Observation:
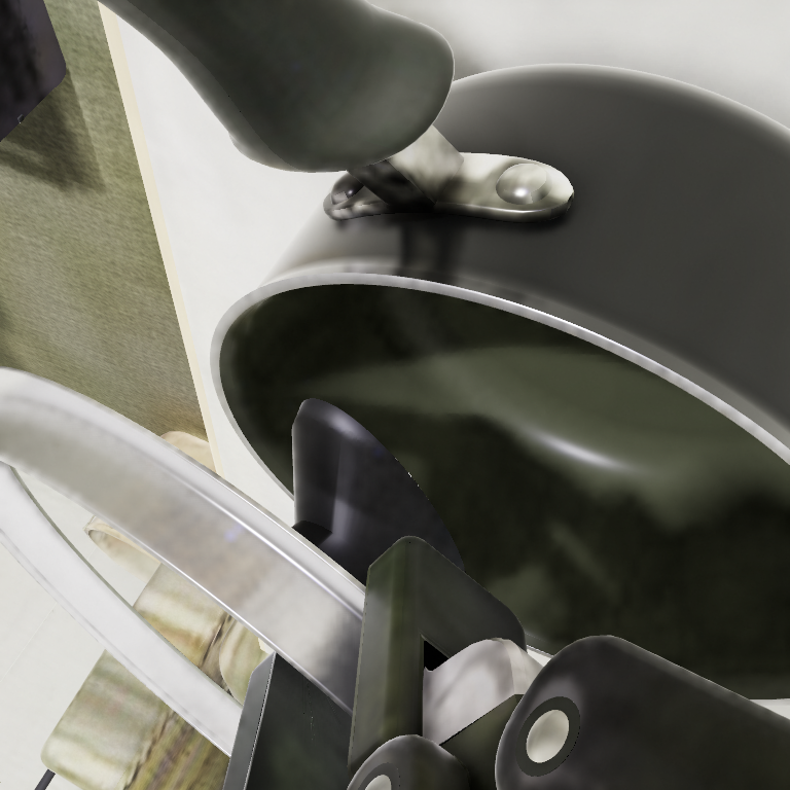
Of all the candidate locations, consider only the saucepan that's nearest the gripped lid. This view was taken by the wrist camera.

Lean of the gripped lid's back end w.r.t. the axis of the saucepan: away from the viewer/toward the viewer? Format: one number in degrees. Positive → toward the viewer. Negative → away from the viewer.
+2
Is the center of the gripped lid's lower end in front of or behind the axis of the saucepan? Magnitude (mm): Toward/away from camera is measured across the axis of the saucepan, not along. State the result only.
5 mm behind
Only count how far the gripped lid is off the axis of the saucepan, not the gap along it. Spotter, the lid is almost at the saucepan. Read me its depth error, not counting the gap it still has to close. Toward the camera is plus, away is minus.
-5 mm
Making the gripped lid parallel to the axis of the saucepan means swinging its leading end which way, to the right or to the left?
left
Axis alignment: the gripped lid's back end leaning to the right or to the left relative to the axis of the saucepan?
left
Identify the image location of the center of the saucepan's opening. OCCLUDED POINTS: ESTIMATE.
x=510, y=526
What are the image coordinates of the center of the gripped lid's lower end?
x=390, y=500
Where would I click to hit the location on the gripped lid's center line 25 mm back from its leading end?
x=320, y=588
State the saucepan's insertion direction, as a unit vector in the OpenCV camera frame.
[0.45, -0.77, 0.46]
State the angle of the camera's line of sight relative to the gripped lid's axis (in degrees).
67
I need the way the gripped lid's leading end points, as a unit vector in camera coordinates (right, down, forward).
[0.57, -0.67, 0.47]
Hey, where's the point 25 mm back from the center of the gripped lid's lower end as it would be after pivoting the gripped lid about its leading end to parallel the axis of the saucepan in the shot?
x=335, y=599
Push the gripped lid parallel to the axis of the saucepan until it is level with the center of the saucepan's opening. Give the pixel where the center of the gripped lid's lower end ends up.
x=401, y=480
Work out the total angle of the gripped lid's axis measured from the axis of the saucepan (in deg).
9
